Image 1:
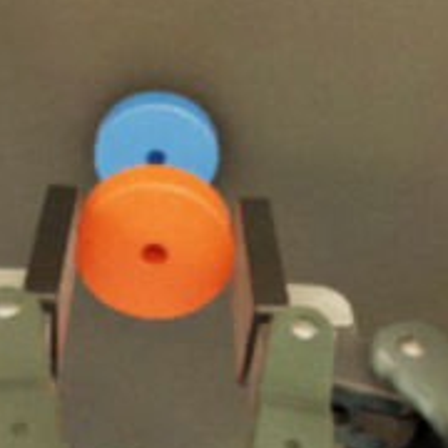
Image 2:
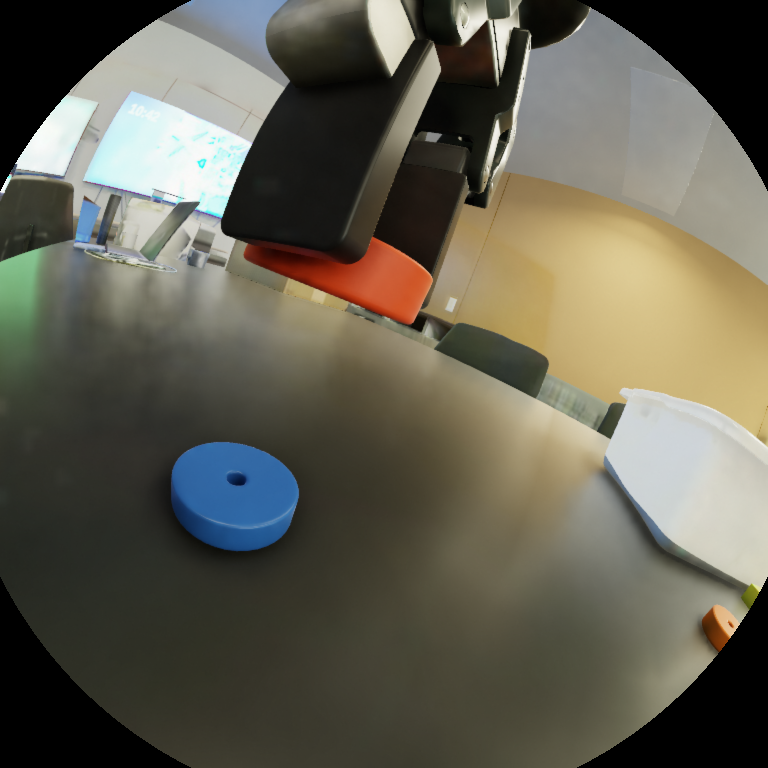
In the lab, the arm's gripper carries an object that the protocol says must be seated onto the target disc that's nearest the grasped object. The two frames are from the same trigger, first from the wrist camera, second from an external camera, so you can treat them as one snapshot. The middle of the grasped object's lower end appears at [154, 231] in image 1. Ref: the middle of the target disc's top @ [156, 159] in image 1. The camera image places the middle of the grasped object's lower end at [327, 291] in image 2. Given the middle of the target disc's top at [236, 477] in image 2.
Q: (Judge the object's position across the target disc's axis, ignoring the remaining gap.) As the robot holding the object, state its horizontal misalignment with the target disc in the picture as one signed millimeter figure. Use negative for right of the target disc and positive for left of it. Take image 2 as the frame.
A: -8.3 mm
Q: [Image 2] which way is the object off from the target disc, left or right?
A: right
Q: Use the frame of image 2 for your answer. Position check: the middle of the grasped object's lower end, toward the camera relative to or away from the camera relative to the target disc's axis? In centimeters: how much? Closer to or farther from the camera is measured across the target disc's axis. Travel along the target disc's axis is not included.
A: Toward, 0.54 cm
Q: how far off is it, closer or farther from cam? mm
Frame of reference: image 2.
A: closer, 5.4 mm
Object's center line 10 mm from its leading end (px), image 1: [154, 256]
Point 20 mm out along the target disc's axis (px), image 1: [155, 196]
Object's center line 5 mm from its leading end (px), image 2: [337, 268]
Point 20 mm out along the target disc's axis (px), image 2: [249, 411]
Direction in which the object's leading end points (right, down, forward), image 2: [-0.39, 0.89, 0.23]
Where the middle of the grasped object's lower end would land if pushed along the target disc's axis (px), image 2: [264, 497]
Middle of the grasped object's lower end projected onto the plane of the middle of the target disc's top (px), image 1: [156, 129]
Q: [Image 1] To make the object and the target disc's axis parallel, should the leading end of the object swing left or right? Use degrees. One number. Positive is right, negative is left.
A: 0
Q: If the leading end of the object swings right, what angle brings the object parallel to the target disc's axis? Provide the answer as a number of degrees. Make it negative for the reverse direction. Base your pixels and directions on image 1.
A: 0
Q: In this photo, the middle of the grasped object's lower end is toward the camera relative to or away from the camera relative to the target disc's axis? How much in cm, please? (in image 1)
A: Toward, 0.98 cm
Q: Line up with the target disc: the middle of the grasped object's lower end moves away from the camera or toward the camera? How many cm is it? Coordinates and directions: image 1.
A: Away, 0.98 cm
